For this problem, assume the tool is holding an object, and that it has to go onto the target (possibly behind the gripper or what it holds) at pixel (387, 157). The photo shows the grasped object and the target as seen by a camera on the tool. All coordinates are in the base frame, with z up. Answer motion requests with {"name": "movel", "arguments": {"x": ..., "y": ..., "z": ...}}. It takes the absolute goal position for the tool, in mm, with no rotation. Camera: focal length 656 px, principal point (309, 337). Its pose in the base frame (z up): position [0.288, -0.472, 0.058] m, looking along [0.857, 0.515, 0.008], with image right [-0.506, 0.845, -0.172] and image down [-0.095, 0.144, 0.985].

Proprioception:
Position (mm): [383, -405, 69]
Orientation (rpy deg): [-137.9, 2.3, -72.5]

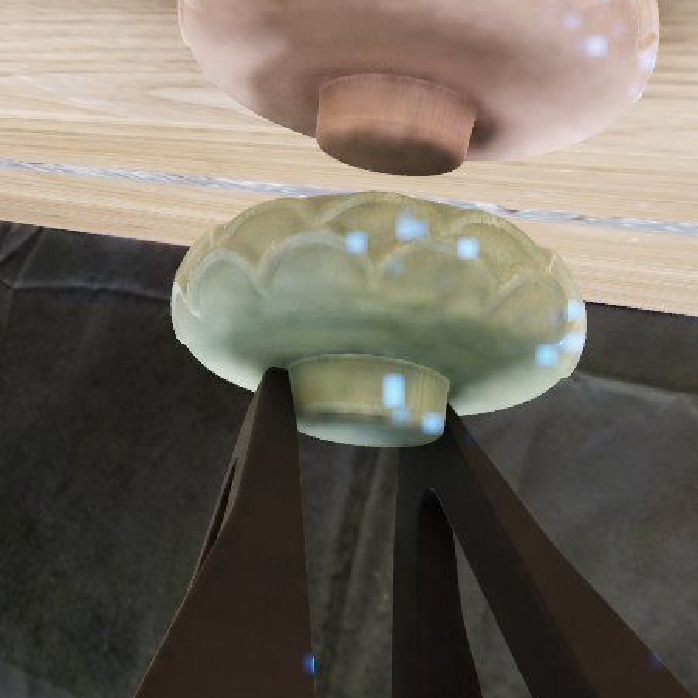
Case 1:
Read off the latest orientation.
[-137.9, 2.3, -72.5]
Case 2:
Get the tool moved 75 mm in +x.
{"name": "movel", "arguments": {"x": 458, "y": -405, "z": 69}}
